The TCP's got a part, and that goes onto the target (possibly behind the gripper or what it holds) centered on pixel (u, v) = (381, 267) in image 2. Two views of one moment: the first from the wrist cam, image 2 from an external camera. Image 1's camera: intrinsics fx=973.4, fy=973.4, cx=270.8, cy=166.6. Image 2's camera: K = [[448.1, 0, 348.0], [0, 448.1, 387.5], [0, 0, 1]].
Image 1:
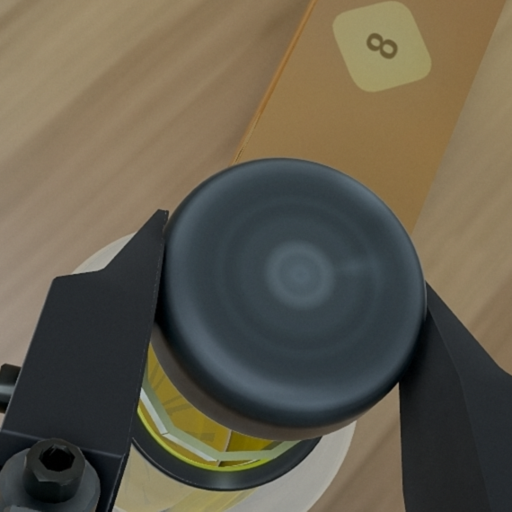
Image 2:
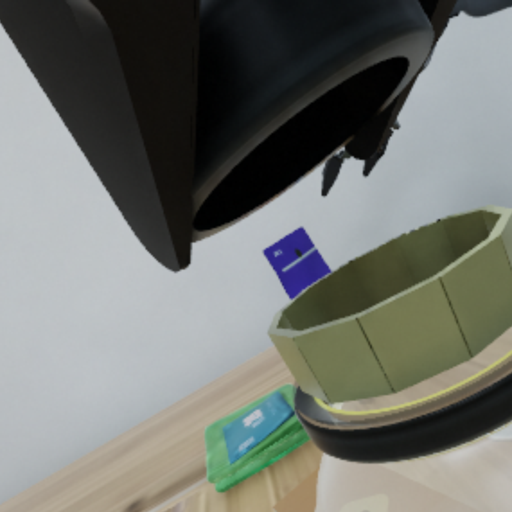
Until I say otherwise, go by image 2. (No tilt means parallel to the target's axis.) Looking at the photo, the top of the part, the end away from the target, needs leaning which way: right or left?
right
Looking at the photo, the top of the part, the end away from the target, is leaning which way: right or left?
left
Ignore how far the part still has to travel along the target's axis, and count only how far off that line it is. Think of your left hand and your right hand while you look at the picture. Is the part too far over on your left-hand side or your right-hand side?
It's too far over on the left-hand side.
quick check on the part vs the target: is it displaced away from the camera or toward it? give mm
away from the camera, 4.6 mm
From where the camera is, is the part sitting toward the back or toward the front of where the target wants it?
back
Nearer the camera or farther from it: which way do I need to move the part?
Nearer the camera.
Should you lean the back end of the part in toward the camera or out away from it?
toward
